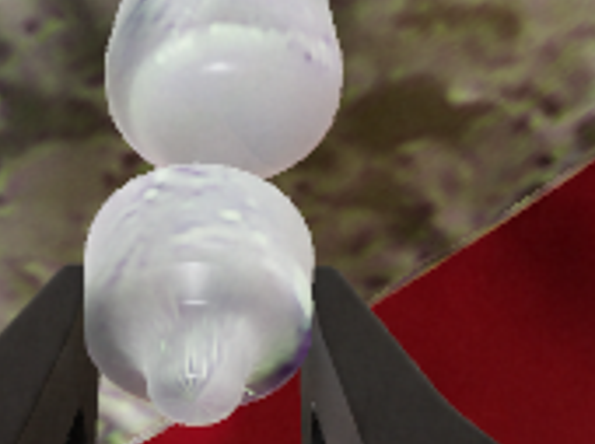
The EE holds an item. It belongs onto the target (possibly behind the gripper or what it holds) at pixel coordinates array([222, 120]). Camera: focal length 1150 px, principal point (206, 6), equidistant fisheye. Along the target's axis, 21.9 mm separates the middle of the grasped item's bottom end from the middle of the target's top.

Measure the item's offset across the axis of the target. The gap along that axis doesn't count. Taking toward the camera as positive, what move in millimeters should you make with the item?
2 mm

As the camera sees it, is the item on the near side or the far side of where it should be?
the far side

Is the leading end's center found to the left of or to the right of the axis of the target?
left

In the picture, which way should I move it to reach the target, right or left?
right
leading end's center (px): (199, 248)
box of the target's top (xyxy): [150, 56, 294, 179]
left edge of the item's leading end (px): (87, 244)
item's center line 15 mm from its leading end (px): (196, 353)
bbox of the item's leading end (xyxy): [88, 159, 311, 327]
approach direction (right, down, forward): [0.02, -0.44, 0.90]
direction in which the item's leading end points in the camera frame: [0.01, -0.48, 0.88]
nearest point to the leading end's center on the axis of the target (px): (220, 234)
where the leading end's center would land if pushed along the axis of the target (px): (205, 133)
